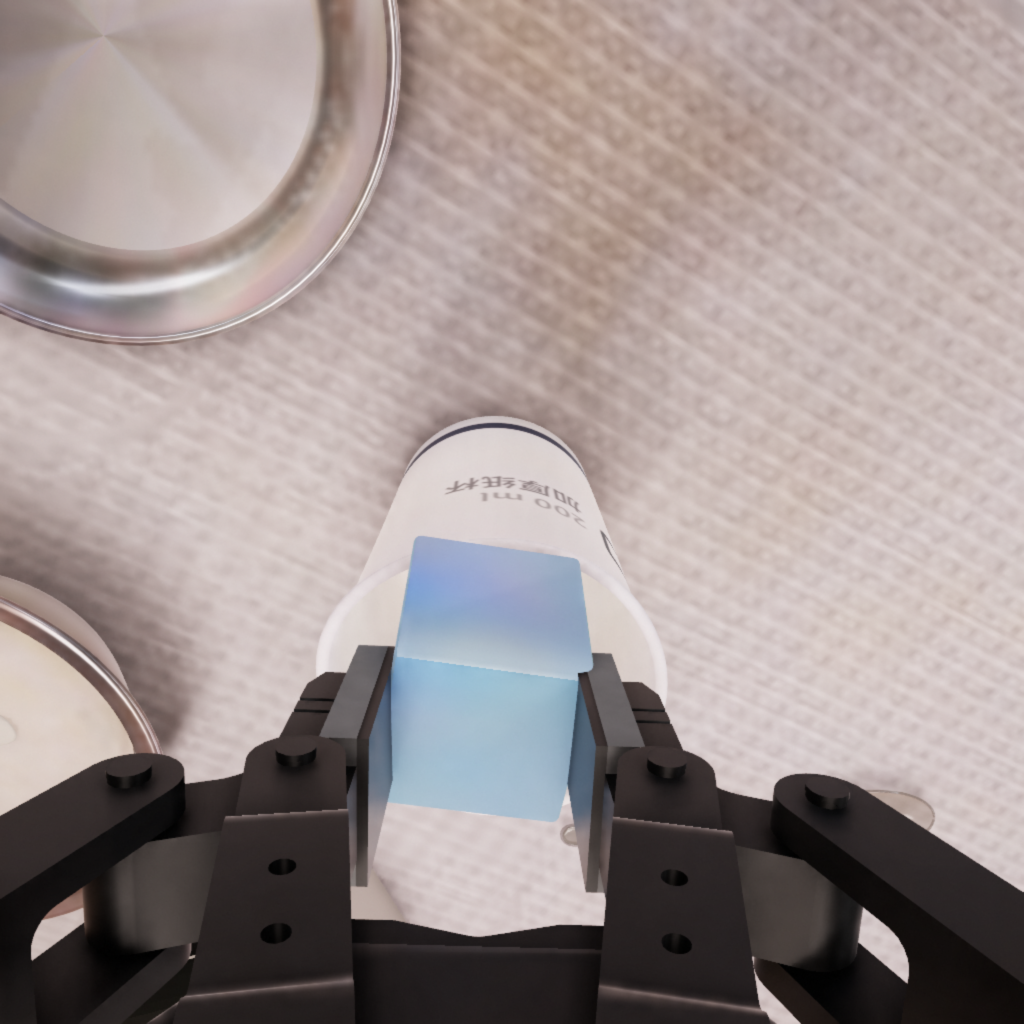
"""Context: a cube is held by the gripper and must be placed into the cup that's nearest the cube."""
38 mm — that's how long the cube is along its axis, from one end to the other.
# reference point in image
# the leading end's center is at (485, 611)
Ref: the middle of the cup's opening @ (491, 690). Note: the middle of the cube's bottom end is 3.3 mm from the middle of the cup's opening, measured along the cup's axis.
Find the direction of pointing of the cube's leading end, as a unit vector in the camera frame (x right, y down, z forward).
[-0.01, -0.48, 0.88]

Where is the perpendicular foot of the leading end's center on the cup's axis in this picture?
(491, 700)

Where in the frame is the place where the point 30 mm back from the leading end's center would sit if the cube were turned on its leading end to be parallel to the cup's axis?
(484, 712)

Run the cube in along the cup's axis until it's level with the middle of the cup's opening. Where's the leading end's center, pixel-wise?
(485, 602)

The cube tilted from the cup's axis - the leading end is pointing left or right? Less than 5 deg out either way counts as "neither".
neither

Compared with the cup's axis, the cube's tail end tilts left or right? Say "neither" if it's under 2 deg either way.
neither

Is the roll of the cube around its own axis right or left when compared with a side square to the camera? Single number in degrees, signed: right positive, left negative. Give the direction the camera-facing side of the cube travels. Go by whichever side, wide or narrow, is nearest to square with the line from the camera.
7

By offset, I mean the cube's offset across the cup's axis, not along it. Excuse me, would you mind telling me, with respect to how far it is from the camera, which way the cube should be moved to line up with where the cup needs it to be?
Farther from the camera

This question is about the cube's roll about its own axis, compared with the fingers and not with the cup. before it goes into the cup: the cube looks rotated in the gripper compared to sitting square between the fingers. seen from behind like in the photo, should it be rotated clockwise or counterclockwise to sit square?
counterclockwise

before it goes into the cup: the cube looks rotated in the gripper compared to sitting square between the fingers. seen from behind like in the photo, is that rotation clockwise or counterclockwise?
clockwise
